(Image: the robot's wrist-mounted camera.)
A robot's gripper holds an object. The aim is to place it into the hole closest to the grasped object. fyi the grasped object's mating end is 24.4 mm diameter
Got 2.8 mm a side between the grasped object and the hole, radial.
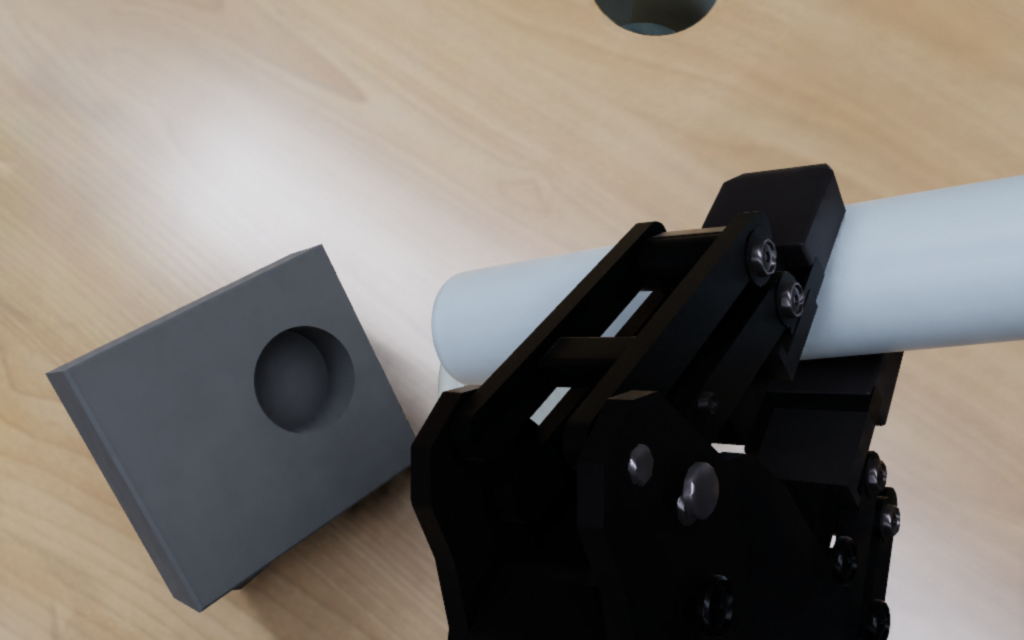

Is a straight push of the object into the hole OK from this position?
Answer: No. Tilt the object's back end 17° nearer to the camera, pivoting on its leading end. Move the object 8.8 mm toward the bottom of the picture. Then guide it straight in.
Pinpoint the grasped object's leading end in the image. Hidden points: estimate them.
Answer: (466, 330)
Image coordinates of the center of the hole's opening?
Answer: (306, 379)
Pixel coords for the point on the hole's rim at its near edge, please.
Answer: (254, 384)
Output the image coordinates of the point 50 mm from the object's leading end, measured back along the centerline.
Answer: (684, 301)
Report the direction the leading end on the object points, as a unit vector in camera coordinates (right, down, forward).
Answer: [-0.80, 0.11, 0.59]
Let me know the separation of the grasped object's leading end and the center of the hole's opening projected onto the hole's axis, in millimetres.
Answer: 83.7 mm
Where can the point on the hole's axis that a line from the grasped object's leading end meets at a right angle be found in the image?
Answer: (470, 372)
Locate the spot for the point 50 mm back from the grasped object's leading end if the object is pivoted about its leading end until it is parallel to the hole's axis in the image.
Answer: (632, 311)
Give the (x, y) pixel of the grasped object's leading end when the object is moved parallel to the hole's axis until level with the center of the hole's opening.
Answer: (303, 348)
